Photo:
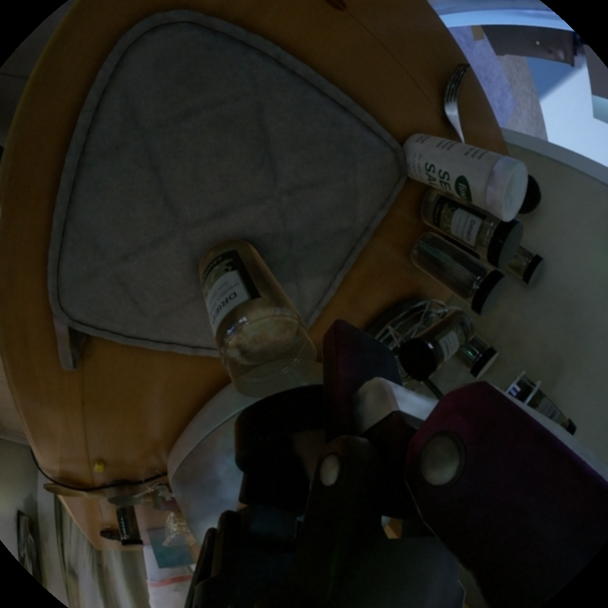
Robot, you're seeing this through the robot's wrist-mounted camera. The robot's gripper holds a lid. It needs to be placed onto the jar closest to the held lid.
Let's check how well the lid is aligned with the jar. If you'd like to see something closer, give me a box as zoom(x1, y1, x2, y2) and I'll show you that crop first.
zoom(120, 180, 440, 500)
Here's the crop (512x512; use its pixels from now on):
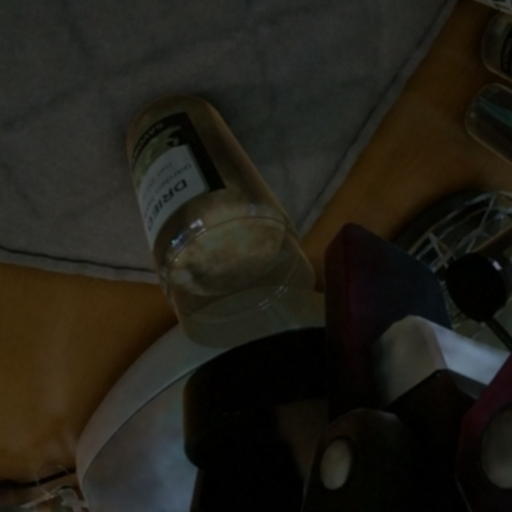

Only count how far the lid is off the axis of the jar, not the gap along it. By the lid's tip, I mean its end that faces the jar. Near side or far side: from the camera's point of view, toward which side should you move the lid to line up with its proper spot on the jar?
Far side

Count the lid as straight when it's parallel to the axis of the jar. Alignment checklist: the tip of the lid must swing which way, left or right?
left

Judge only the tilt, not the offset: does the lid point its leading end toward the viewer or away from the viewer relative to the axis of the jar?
away

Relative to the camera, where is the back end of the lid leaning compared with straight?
Toward the camera

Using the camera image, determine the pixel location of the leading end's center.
(301, 394)

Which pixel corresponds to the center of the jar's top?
(250, 304)

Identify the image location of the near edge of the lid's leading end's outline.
(273, 333)

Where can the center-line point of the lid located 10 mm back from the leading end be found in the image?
(311, 443)

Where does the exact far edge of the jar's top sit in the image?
(267, 337)

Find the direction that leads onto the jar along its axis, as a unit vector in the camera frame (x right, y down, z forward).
[-0.43, -0.56, 0.71]

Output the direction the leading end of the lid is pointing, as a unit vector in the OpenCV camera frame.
[-0.15, -0.60, 0.79]

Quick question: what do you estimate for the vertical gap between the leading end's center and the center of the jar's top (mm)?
31.2 mm

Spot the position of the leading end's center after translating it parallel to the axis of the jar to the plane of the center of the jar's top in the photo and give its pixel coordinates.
(241, 279)
